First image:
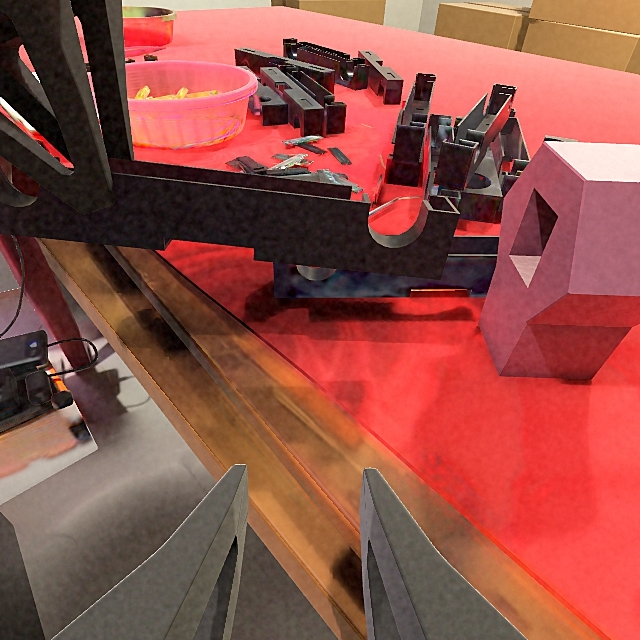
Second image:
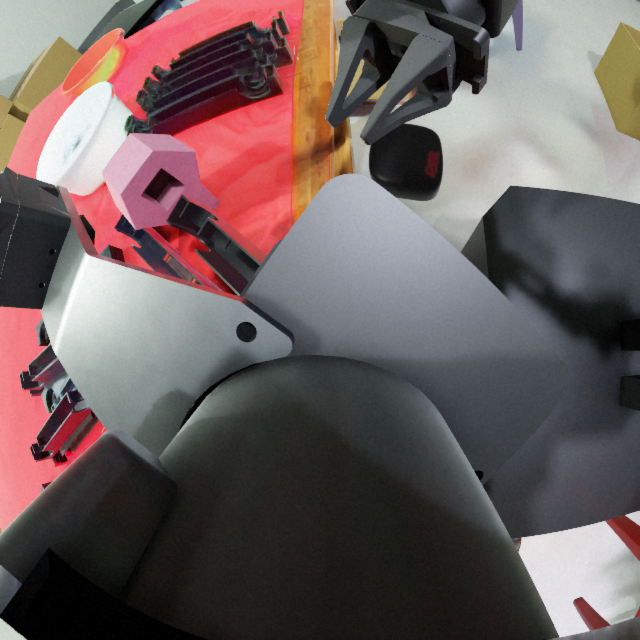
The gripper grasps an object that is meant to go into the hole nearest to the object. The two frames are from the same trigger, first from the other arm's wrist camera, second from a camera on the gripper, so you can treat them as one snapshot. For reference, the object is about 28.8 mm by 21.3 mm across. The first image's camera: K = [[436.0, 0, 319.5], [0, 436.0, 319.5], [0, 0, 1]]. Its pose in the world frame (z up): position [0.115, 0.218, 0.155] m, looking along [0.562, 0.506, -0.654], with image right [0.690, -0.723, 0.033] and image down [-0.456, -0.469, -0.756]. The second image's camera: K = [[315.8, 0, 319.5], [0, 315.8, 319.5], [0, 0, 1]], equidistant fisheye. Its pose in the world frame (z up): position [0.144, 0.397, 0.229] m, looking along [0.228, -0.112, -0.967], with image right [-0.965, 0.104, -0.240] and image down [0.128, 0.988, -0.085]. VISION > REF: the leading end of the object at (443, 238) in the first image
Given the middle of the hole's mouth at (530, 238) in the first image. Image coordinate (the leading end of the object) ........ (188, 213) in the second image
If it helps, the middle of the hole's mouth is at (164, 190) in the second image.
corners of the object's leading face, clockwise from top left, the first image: (446, 196), (460, 213), (440, 280), (429, 258)
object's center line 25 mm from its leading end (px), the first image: (385, 231)
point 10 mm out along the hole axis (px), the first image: (507, 237)
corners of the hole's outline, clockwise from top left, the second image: (161, 167), (186, 186), (167, 211), (140, 195)
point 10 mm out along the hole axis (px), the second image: (170, 195)
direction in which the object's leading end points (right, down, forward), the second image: [-0.71, -0.63, 0.32]
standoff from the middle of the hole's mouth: 35.8 mm
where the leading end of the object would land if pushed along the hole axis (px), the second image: (165, 192)
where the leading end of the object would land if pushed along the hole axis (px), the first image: (528, 241)

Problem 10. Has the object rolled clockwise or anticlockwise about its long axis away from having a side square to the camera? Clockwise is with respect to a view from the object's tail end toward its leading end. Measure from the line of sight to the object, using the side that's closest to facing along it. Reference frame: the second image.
anticlockwise

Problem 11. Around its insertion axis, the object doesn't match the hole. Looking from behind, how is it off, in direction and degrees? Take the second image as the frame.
Counter-clockwise by 8°

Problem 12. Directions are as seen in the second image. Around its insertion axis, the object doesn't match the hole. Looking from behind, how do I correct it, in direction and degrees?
Clockwise by 8°

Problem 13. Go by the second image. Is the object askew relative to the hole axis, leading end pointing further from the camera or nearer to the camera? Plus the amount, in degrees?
5° further

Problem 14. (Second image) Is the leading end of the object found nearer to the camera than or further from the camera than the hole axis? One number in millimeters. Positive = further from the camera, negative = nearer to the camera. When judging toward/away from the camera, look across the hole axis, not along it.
2.4

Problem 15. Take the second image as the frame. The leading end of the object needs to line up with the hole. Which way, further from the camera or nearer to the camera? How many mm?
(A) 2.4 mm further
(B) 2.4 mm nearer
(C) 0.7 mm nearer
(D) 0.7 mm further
B

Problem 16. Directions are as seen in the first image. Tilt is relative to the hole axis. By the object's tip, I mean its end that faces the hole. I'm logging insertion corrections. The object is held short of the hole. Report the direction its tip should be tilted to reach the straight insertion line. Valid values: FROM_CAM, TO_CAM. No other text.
TO_CAM
